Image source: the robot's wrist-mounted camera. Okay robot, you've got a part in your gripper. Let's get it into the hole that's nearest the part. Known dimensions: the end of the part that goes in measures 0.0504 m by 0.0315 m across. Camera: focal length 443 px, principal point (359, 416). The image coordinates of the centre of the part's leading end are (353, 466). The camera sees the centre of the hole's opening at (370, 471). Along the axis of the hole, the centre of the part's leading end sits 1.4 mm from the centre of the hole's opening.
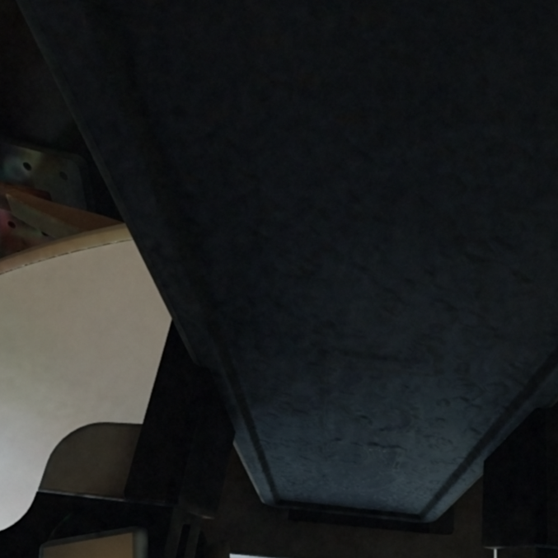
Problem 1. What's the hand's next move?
Swing the part's tail end 5° down in the image, pivoting on its leading end. Move the part 5 mm right and 1 mm down in the image. Then guide it straight in.
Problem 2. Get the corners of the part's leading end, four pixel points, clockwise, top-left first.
(285, 412), (430, 428), (427, 524), (268, 507)
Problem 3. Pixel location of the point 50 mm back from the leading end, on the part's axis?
(367, 386)
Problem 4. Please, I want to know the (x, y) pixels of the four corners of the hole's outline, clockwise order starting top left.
(292, 411), (455, 428), (453, 536), (276, 518)
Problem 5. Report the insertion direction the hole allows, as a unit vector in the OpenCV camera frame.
[-0.07, 0.34, 0.94]
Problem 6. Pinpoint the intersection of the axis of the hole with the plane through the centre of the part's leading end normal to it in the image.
(370, 470)
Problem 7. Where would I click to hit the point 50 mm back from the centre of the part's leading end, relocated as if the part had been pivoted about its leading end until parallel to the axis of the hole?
(367, 407)
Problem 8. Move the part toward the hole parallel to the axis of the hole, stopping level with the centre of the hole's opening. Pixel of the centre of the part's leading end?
(353, 467)
